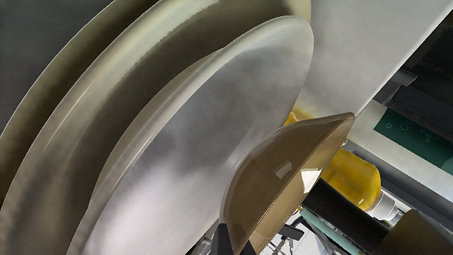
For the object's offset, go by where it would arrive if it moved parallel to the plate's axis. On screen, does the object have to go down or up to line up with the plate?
Down
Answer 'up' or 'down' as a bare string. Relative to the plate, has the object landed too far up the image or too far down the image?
up
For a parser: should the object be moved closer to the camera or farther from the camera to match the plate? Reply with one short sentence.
It should be moved closer to the camera.
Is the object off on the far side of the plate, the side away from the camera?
Yes
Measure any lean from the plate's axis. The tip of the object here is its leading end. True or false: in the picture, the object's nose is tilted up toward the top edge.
True
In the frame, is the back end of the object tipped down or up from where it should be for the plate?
down
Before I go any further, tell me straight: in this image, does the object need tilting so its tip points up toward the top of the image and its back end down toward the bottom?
No
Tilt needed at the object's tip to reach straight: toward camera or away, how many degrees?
Toward, 7°
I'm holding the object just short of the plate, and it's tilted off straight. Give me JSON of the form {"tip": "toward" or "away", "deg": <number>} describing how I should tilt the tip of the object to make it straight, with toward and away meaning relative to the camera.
{"tip": "toward", "deg": 7}
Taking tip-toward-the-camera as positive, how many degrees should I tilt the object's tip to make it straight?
7 degrees
